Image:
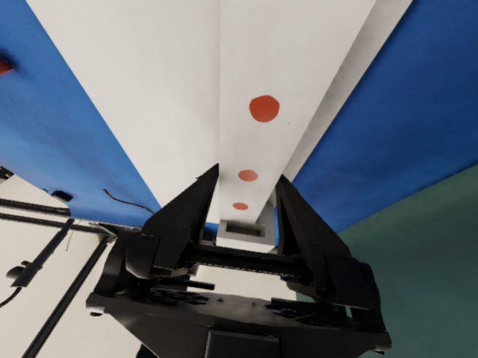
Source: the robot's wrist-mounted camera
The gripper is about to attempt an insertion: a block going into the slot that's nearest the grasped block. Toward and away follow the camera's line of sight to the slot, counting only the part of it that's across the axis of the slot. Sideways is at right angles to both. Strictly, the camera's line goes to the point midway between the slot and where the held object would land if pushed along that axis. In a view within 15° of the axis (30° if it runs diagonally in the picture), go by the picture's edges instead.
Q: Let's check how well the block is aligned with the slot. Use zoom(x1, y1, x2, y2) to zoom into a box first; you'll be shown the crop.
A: zoom(140, 120, 300, 280)
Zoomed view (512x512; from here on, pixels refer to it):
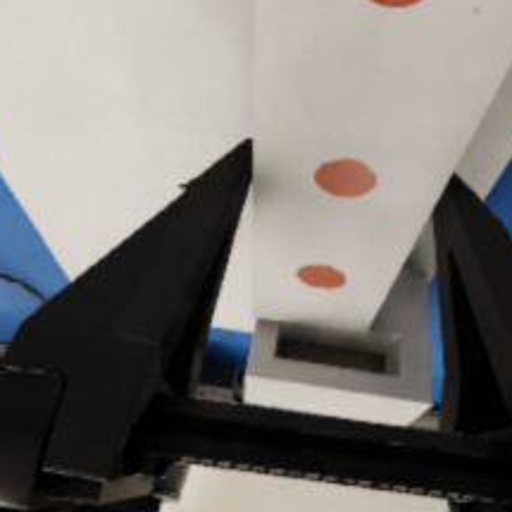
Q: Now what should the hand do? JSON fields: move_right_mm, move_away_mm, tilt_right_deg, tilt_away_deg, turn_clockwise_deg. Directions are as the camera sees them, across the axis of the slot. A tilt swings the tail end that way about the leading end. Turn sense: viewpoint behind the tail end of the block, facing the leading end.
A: {"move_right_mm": 18.4, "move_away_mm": -10.4, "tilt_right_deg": 1, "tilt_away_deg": 1, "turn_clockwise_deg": 1}
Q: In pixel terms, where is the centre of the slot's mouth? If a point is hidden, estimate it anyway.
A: (338, 345)
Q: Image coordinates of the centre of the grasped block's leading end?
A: (310, 308)
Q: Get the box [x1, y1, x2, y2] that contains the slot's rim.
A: [273, 316, 399, 376]
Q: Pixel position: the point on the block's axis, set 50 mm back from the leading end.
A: (323, 257)
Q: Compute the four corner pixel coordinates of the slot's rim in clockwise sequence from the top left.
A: (280, 316), (399, 335), (399, 376), (273, 357)
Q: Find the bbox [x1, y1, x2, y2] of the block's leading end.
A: [251, 285, 367, 333]
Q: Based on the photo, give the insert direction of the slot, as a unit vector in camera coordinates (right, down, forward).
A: [-0.13, 0.61, 0.78]
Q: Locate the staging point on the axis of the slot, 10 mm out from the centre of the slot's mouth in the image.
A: (342, 337)
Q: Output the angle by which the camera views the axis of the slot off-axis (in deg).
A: 22 degrees
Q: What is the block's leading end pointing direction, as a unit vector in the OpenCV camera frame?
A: [-0.12, 0.61, 0.79]
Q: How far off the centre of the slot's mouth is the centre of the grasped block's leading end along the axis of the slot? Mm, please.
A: Unclear at this size: about 0 to 10 mm. A closer look would help.
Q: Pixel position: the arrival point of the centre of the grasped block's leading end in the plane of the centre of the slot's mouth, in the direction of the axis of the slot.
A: (309, 311)
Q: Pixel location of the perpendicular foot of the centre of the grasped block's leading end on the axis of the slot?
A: (339, 343)
